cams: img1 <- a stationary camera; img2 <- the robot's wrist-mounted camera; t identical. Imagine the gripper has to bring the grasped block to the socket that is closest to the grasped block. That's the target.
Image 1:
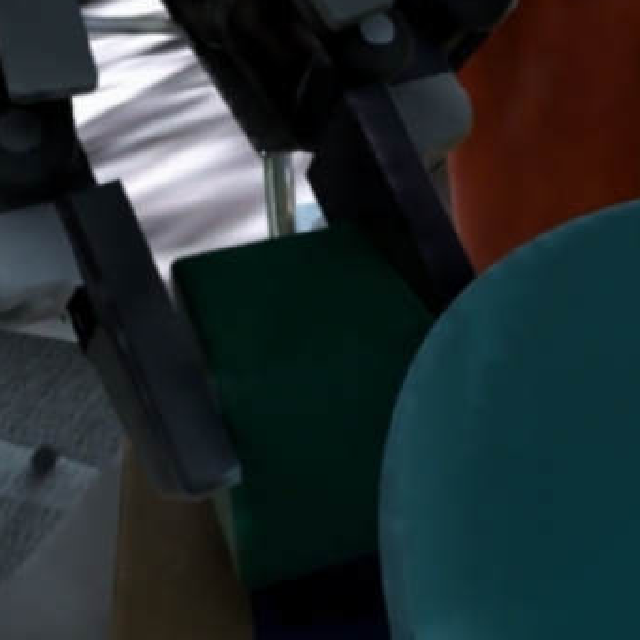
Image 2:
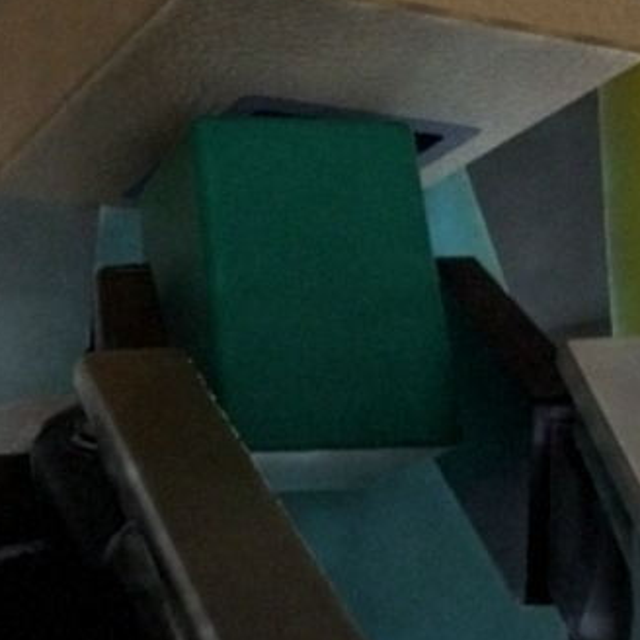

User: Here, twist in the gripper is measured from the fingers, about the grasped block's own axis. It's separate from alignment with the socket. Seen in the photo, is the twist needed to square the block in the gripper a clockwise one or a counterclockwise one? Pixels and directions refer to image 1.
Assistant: It's a counterclockwise twist.
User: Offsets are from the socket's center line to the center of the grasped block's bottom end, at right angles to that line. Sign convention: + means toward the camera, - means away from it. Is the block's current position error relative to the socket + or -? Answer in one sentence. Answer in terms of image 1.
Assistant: The error is -.
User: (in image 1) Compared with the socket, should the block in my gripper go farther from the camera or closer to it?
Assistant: It should go closer to the camera.
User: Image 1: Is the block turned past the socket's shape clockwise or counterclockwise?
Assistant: counterclockwise
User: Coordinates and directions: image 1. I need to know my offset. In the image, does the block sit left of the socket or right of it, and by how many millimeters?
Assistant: Left of it, 8.2 mm
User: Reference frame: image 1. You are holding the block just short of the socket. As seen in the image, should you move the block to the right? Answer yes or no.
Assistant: Yes
